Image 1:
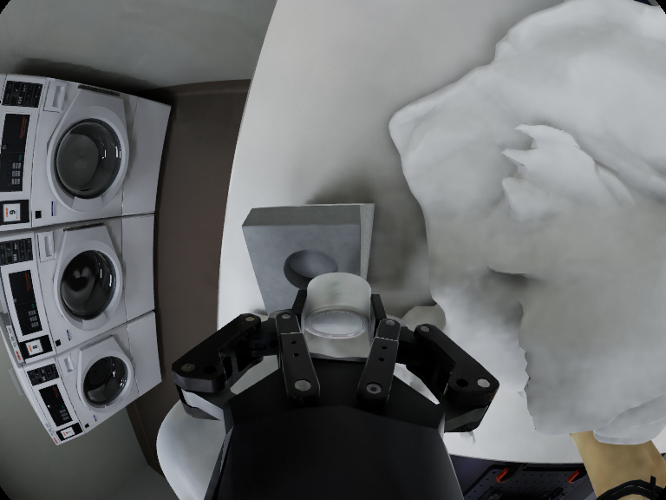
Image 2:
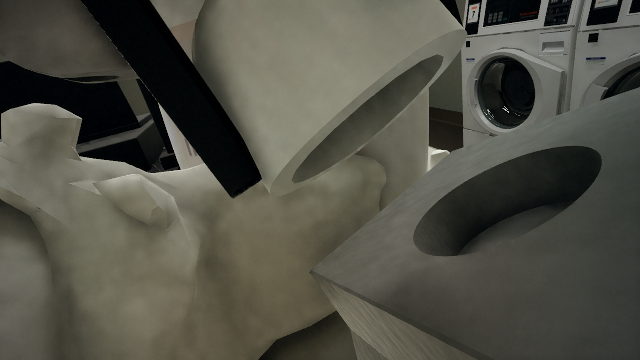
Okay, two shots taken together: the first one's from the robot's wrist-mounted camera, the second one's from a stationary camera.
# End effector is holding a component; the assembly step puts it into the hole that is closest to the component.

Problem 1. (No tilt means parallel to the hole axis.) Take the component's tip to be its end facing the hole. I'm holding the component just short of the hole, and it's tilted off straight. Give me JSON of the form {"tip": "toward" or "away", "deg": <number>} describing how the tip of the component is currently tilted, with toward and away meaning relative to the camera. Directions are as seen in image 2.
{"tip": "toward", "deg": 8}
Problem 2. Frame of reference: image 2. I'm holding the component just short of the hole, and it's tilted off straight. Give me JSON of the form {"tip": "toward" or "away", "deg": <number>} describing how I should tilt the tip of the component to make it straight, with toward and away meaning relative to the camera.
{"tip": "away", "deg": 8}
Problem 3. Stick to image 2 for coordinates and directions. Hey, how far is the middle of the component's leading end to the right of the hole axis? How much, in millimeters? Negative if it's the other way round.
-13.2
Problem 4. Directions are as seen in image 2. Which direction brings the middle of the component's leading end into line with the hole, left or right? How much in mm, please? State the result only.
right, 13.2 mm
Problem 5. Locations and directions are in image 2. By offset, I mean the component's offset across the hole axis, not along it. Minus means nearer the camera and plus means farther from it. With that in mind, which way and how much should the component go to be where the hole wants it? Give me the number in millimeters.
+22.7 mm
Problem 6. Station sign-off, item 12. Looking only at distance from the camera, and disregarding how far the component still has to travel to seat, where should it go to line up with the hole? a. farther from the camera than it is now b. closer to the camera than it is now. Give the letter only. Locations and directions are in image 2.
a
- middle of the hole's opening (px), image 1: (311, 272)
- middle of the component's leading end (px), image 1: (339, 291)
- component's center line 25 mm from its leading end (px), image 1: (337, 323)
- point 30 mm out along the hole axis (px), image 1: (306, 299)
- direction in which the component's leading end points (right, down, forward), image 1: [0.05, -0.73, 0.68]
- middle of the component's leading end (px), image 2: (365, 129)
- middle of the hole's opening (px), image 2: (490, 198)
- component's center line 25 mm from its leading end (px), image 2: (287, 33)
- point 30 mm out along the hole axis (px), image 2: (423, 99)
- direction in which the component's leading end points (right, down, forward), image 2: [0.61, 0.79, -0.11]
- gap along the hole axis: 32.3 mm
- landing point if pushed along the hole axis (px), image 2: (459, 265)
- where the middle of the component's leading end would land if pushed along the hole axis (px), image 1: (340, 261)
